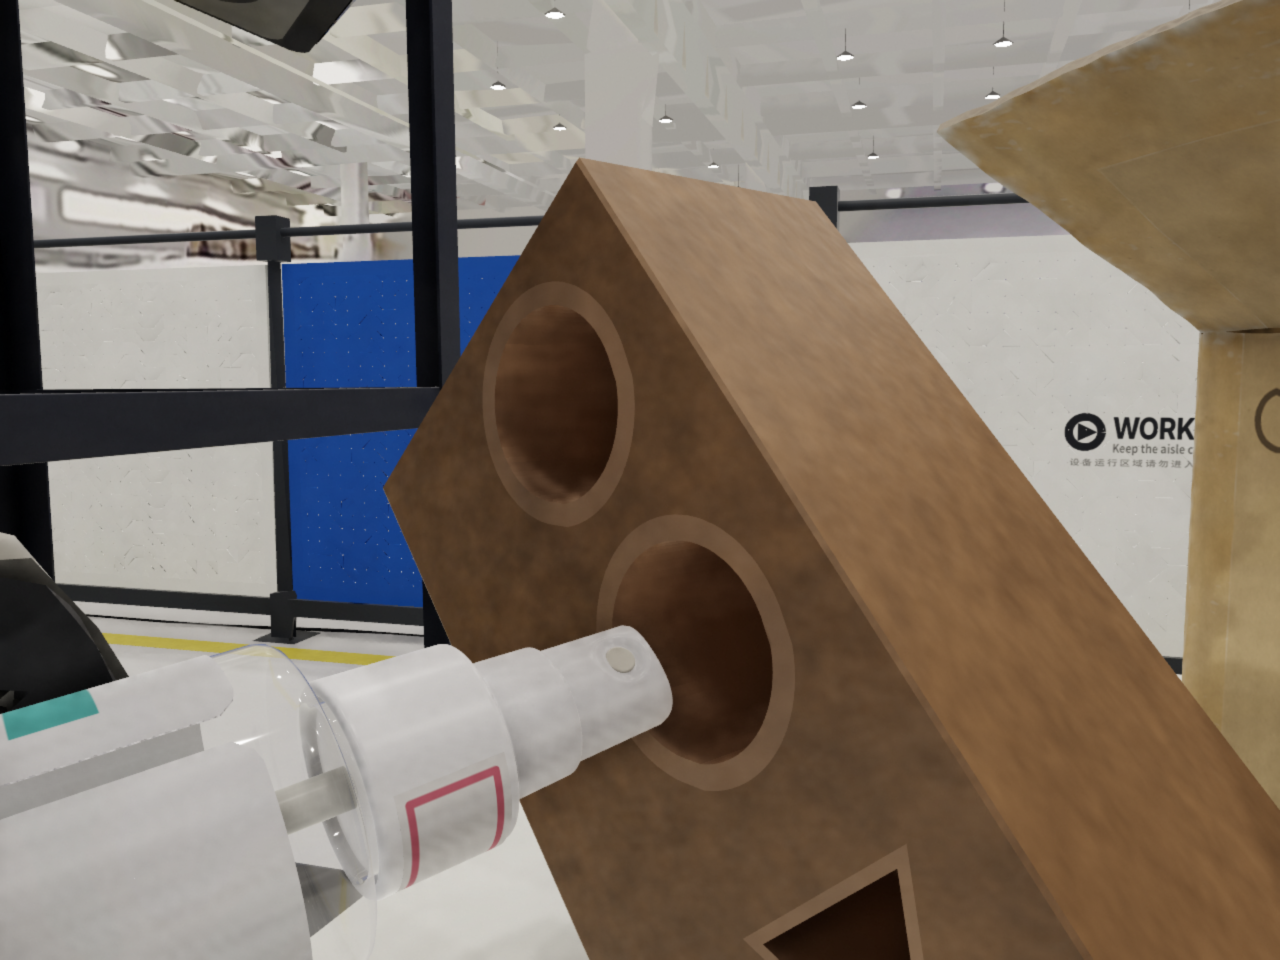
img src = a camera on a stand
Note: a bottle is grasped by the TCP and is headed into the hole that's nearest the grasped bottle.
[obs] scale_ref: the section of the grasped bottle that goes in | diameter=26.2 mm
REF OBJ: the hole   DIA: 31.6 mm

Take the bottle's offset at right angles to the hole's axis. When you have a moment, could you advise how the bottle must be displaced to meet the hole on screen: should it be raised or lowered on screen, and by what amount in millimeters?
Raised, 1.4 mm
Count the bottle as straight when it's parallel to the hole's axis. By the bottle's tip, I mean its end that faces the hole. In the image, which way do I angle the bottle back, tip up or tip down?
Tip down
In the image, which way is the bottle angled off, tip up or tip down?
Tip up
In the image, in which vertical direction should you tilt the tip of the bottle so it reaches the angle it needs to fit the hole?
Down
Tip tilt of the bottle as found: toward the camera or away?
As found, the tip is tilted 10° toward the camera.
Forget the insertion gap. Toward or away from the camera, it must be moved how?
Toward the camera
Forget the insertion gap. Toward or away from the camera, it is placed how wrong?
Too far away from the camera
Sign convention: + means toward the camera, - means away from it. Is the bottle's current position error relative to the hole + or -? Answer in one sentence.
The error is -.
